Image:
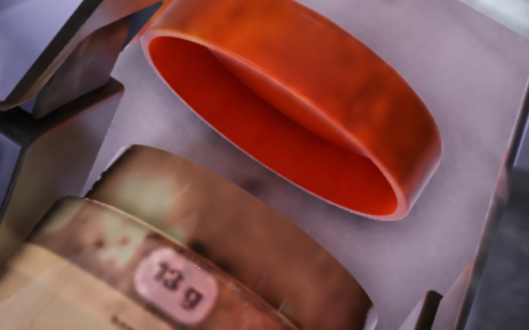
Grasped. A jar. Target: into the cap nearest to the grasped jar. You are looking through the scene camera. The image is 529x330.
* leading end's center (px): (241, 240)
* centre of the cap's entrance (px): (267, 129)
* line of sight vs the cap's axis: 75.5 degrees
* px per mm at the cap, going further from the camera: 1.8
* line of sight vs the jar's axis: 75.8 degrees
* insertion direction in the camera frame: [0.57, -0.79, 0.22]
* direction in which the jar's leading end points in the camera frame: [0.56, -0.76, 0.33]
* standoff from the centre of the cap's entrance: 15 mm
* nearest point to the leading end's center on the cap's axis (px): (205, 217)

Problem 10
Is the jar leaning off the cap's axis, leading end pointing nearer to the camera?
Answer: no

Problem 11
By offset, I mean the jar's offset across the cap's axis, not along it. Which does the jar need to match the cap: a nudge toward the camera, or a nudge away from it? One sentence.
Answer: It needs a nudge away from the camera.
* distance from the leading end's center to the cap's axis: 6 mm
